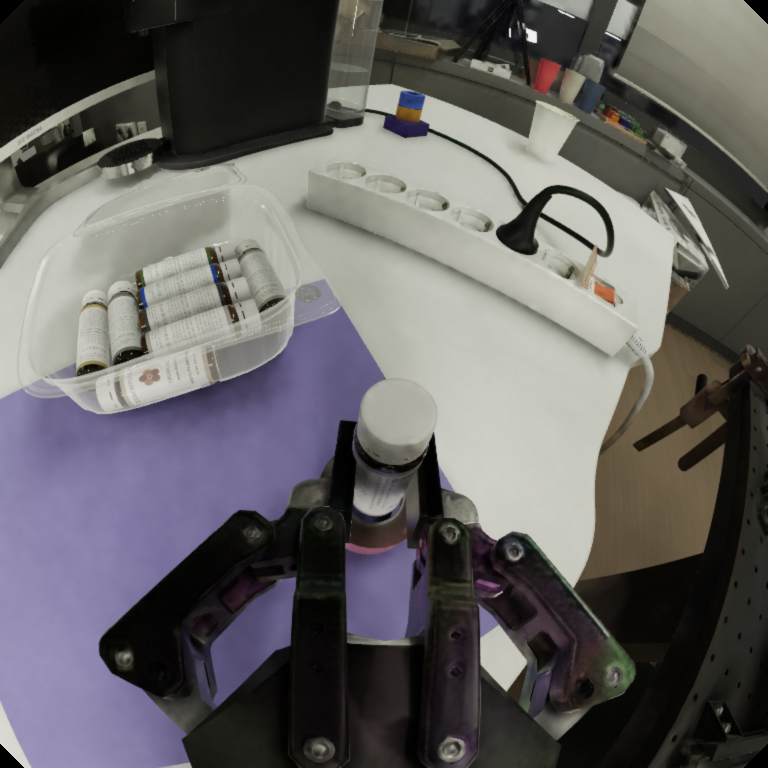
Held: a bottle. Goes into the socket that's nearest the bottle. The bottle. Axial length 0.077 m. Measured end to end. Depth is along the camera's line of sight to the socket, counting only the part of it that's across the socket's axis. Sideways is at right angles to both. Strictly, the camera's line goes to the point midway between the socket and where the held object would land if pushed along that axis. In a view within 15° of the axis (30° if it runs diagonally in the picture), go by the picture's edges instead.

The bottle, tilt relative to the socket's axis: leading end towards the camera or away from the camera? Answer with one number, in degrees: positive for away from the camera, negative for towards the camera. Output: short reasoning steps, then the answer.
Leading end at (374, 493)
50 mm back along its center line: (387, 449)
If it were straight, that would be at (396, 454)
The difference has a component of 0.3 px away from the camera
At about 2.76 px/mm, that's 0.3 / 2.76 = 0.1 mm
Its tail end leans asin(0.1 / 50) = 0° that way
So: 0
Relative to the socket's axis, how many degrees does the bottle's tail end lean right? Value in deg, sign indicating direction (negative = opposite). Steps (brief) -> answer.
Leading end at (374, 493)
50 mm back along its center line: (387, 449)
If it were straight, that would be at (396, 454)
The difference has a component of 9.4 px left
At about 3.03 px/mm, that's 9.4 / 3.03 = 3.1 mm
Its tail end leans asin(3.1 / 50) = 4° that way, so its leading end points right
So: -4
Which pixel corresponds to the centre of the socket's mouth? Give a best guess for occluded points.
(374, 494)
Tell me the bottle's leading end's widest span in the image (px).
51 px
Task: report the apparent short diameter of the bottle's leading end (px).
48 px
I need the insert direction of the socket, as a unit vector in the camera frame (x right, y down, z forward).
[-0.16, 0.53, 0.83]
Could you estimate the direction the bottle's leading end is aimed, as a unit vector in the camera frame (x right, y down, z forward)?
[-0.11, 0.56, 0.82]
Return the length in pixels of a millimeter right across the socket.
2.2
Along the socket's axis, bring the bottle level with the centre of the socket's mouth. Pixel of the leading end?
(373, 494)
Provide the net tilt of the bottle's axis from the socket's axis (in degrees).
4°
